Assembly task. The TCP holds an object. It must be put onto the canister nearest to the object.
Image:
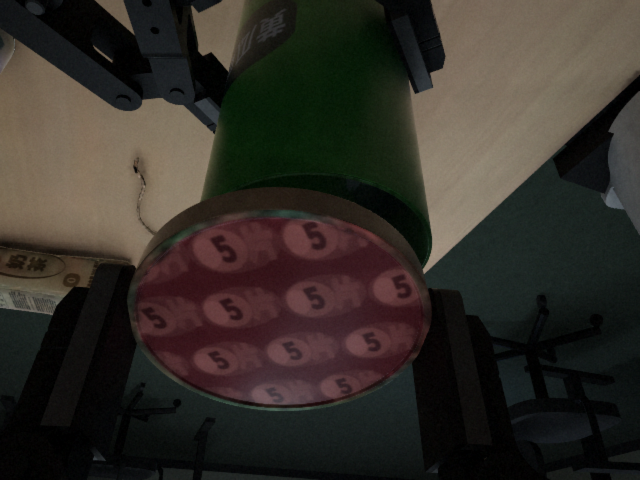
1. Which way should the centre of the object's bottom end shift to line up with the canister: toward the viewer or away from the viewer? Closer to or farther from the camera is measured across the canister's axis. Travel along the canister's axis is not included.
Away
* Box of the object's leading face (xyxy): [136, 186, 425, 386]
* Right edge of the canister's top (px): (430, 260)
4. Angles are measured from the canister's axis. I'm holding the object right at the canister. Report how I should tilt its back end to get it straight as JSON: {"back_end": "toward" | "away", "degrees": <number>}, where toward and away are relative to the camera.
{"back_end": "away", "degrees": 15}
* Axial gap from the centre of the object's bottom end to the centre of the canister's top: 19.1 mm
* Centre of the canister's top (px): (312, 255)
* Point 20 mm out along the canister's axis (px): (311, 319)
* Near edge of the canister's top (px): (319, 173)
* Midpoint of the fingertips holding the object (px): (283, 294)
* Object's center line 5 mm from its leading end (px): (281, 320)
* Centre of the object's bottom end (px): (282, 305)
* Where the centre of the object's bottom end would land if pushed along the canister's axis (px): (286, 242)
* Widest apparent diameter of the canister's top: 240 px
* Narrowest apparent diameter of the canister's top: 136 px
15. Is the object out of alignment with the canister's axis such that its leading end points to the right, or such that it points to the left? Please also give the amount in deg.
Left, 1 degree
